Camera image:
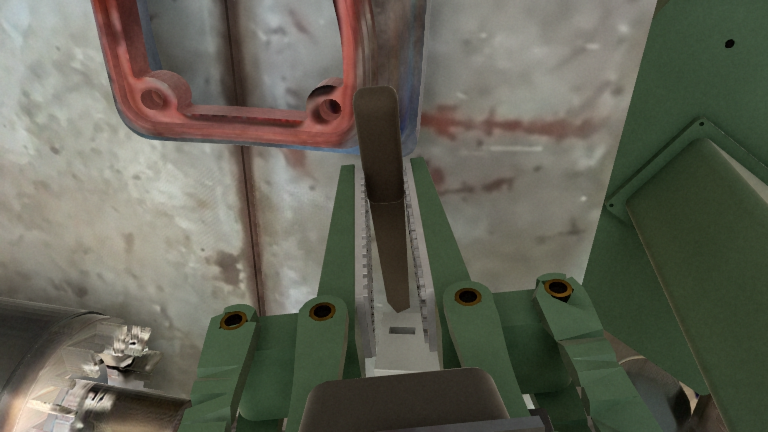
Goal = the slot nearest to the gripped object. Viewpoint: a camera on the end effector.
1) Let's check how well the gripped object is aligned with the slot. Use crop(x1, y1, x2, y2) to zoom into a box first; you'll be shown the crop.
crop(360, 240, 460, 340)
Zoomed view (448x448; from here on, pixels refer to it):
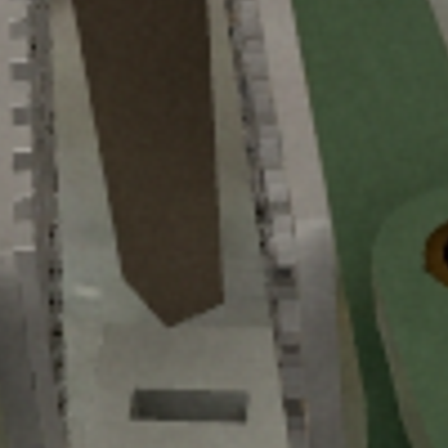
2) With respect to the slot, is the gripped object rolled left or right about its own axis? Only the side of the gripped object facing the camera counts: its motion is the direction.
Right
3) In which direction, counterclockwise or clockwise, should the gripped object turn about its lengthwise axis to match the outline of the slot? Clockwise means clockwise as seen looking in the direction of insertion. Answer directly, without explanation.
Clockwise
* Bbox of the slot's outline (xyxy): [128, 387, 250, 423]
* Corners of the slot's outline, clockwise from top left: (133, 387), (250, 391), (246, 423), (128, 419)
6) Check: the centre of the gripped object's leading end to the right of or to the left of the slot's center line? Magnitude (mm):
0 mm
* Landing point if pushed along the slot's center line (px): (189, 402)
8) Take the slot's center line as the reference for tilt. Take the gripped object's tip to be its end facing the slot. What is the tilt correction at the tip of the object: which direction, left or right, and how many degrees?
Right, 2°
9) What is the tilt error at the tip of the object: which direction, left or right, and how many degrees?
Left, 2°
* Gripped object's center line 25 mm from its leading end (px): (159, 179)
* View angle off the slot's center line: 36 degrees
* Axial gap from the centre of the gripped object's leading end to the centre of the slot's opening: 14 mm
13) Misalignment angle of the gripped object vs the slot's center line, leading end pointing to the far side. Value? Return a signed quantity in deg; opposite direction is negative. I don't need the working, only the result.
+5
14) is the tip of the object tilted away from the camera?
yes
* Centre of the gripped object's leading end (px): (175, 322)
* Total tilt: 5 degrees
